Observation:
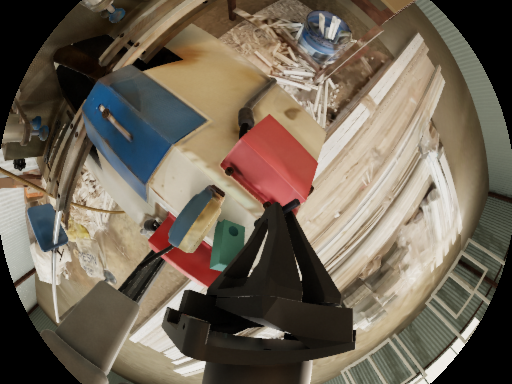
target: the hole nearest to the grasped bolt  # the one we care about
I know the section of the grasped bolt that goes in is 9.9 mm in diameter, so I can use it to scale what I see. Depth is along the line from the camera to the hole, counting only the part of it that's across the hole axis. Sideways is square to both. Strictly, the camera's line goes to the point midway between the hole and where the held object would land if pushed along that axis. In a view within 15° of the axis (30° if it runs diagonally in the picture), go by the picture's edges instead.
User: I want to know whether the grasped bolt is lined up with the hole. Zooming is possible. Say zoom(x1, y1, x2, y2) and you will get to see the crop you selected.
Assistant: zoom(210, 190, 310, 290)
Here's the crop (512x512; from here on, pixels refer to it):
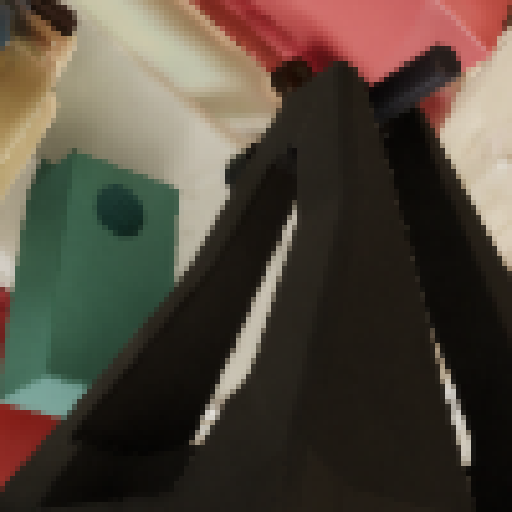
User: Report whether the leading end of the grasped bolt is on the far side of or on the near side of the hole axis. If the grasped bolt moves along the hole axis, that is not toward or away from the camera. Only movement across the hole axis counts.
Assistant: Far side
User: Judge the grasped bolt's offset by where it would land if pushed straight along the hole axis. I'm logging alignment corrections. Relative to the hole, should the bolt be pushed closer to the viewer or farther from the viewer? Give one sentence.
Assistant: It should be pushed closer to the viewer.
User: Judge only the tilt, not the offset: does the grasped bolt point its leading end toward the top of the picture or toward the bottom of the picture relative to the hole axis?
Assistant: Up
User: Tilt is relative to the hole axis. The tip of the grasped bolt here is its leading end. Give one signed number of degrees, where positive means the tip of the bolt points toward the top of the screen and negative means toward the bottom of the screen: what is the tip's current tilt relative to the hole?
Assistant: 3
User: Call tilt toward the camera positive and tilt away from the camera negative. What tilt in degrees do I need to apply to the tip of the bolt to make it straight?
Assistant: +5°
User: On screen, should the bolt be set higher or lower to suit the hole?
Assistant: higher
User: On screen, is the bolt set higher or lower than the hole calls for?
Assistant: lower
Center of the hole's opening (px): [120, 210]
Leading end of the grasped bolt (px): [247, 180]
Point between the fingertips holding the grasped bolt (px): [353, 98]
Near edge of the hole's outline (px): [101, 223]
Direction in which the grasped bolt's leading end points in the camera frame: [-0.56, 0.47, 0.69]
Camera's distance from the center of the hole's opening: 17.1 cm
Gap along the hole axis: 24 mm
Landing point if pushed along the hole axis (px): [172, 232]
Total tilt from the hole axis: 5°
